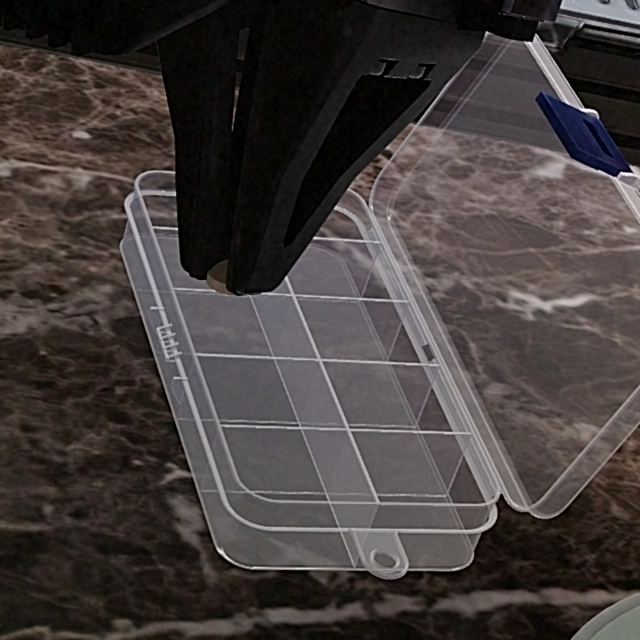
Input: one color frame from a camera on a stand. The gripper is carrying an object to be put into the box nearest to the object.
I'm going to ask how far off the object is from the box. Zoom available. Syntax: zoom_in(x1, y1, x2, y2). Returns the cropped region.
zoom_in(70, 140, 370, 440)
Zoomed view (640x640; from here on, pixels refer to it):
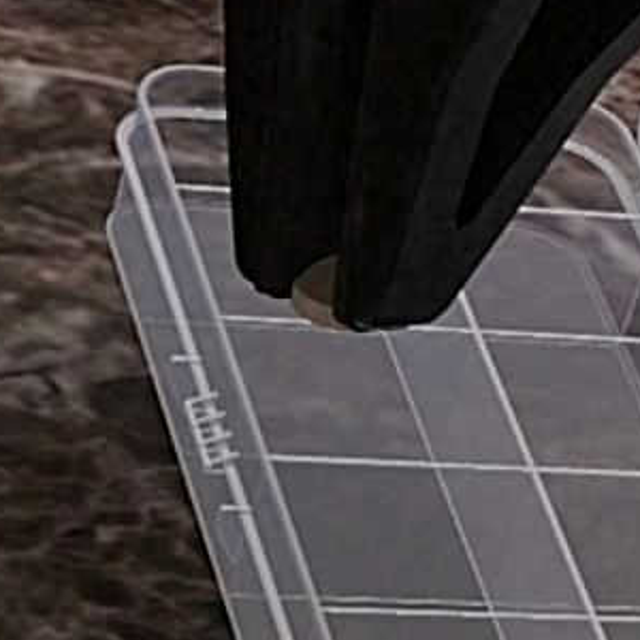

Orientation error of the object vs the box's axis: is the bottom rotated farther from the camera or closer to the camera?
closer

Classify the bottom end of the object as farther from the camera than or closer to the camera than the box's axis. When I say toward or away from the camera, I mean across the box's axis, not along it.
farther

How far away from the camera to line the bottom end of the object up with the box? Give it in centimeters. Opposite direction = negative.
-0.6

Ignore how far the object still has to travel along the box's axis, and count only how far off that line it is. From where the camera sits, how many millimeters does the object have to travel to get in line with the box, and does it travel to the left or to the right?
6 mm, to the right

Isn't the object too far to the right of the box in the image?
No

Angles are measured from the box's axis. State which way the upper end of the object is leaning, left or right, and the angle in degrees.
Left, 8 degrees

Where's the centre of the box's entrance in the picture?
x=374, y=392

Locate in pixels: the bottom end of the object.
x=342, y=315

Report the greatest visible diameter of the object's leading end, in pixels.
107 px

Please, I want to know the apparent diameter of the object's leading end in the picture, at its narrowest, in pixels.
54 px

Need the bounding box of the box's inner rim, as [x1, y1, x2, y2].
[221, 319, 529, 466]

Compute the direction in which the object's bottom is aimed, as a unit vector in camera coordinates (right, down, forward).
[-0.13, 0.85, 0.51]

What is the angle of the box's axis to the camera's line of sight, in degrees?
55°

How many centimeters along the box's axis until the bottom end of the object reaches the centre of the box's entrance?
0.5 cm

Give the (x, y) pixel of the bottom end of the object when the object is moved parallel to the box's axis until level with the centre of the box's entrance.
x=332, y=350
